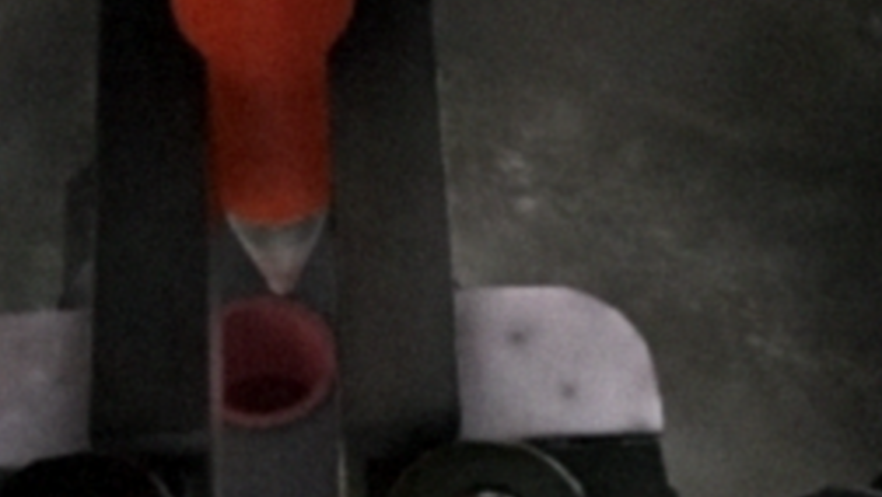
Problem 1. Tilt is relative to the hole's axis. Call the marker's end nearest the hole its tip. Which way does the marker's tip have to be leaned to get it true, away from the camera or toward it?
Toward
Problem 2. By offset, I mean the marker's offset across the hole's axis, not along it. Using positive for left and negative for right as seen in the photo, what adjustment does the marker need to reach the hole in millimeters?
+2.1 mm
